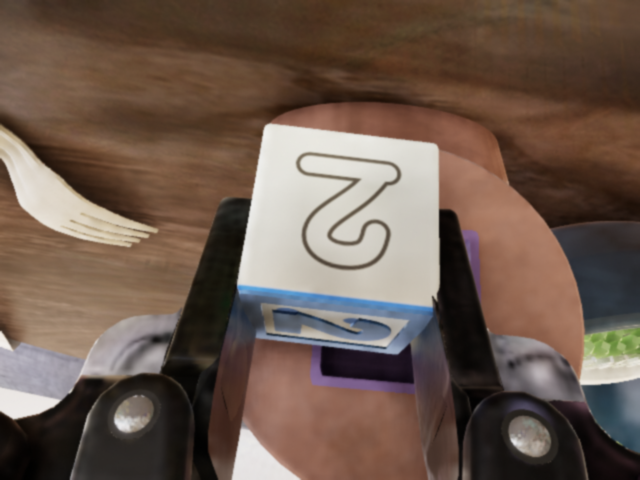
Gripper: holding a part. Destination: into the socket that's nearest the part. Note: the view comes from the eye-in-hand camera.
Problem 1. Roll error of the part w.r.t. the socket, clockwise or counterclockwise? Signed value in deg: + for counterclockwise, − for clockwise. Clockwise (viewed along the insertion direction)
-1
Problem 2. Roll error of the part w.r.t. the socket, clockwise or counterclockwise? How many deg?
clockwise, 1°
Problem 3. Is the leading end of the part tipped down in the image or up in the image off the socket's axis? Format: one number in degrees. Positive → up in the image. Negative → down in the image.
-5
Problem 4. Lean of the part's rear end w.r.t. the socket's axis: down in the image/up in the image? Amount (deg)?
up, 5°
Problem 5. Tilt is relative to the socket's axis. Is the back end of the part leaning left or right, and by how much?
Right, 2°
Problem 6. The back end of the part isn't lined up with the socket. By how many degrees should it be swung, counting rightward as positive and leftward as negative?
-2°
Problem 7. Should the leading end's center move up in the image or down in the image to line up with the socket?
down
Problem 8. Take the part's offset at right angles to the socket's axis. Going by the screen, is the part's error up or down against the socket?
The error is up on the screen.
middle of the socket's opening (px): x=398, y=303
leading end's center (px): x=331, y=275
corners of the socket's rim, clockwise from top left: x=329, y=227, x=470, y=237, x=475, y=388, x=319, y=377
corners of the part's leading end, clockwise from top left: x=270, y=204, x=402, y=218, x=399, y=355, x=249, y=339
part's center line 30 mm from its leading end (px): x=345, y=208
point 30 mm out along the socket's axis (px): x=429, y=263
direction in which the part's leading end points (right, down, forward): [-0.06, 0.42, 0.91]
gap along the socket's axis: 2.8 mm
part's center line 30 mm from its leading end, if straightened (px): x=337, y=223
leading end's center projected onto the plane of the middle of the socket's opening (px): x=330, y=278
